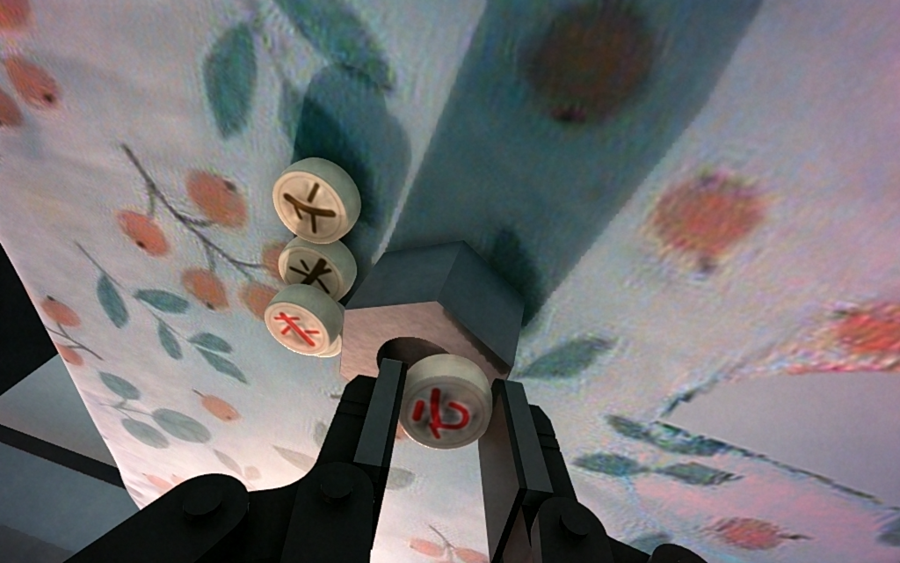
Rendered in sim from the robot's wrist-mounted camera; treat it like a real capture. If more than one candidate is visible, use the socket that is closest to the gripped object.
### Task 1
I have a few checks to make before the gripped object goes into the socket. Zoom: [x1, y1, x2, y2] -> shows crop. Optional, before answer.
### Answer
[270, 240, 560, 530]
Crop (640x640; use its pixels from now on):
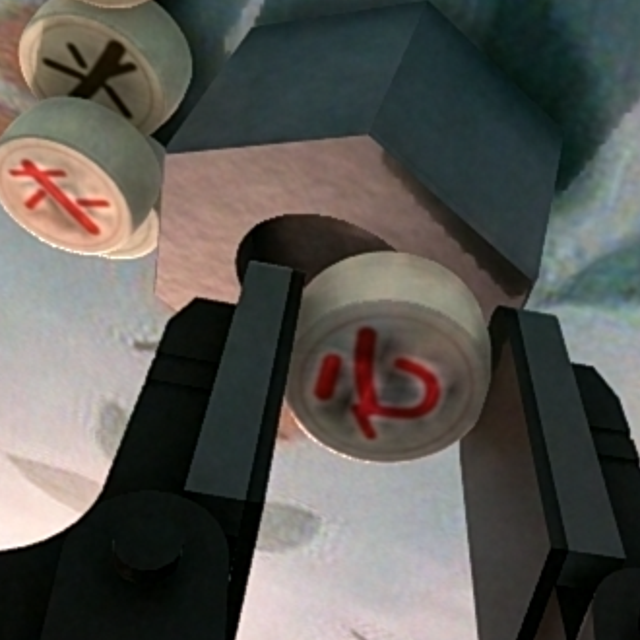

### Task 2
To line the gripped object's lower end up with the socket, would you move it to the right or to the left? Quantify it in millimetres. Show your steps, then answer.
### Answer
Leading end at (387, 331), socket at (328, 288)
Gap along the axis ≈ 5.0 mm
Pushed straight in, it lands at (397, 301)
Its miss has a component of 68.8 px to the right
Scale that way ≈ 7.65 px/mm
Offset = 68.8 / 7.65 = 9.0 mm
Answer: left, 9.0 mm

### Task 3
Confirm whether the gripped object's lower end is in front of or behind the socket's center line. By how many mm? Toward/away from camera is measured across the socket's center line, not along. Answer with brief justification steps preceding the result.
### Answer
Leading end at (387, 331), socket at (328, 288)
Gap along the axis ≈ 5.0 mm
Pushed straight in, it lands at (397, 301)
Its miss has a component of 12.2 px toward the viewer
Scale that way ≈ 4.99 px/mm
Offset = 12.2 / 4.99 = 2.4 mm
Answer: in front, 2.4 mm

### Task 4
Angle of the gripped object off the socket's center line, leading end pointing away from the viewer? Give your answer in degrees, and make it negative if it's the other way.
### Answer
16

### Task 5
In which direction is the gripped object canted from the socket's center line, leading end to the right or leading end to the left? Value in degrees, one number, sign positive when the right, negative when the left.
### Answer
-10
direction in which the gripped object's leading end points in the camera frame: [0.00, -0.40, 0.92]
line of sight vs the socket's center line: 51°
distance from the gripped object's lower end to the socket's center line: 9.3 mm
